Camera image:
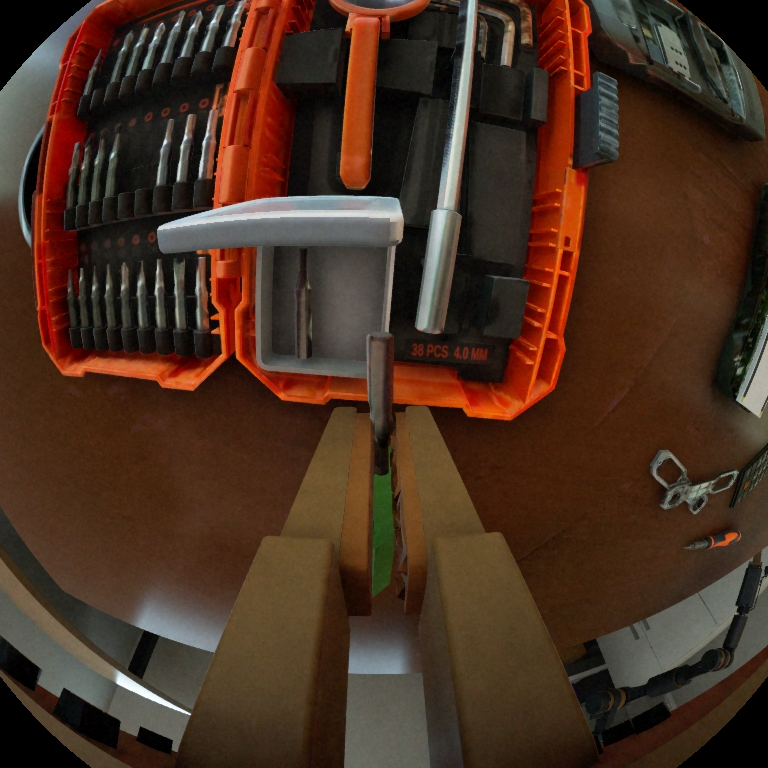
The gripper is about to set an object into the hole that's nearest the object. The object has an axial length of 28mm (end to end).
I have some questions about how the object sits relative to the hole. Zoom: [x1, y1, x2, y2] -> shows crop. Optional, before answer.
[200, 280, 480, 560]
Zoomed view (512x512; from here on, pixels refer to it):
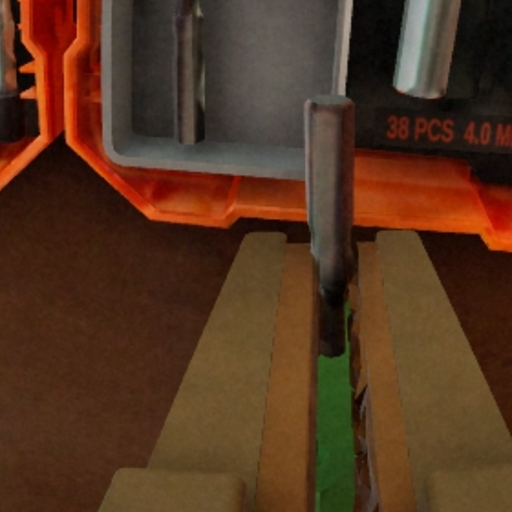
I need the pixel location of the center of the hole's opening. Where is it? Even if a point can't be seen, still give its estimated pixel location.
(306, 453)
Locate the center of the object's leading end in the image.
(332, 351)
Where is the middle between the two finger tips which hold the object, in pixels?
(331, 289)
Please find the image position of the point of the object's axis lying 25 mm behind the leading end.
(329, 131)
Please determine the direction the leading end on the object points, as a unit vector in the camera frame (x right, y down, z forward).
[0.01, 0.92, 0.39]
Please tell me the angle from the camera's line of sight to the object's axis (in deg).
51.6°
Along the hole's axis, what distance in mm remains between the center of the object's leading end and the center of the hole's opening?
21.1 mm
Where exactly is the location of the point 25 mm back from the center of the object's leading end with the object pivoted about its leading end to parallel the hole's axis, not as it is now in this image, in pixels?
(347, 131)
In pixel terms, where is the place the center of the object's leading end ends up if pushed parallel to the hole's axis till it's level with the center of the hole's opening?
(323, 474)
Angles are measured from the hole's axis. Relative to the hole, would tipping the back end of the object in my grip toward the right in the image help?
Yes
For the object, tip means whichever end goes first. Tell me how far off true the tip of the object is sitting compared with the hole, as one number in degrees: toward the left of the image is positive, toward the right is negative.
-3.8°
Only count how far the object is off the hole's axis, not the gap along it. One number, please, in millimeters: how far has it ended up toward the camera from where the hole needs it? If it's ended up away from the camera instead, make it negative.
+3.7 mm
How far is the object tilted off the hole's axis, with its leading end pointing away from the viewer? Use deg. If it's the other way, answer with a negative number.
-0.3
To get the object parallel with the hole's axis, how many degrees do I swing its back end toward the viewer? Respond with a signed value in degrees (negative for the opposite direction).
0.3
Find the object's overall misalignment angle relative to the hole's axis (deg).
3.9°
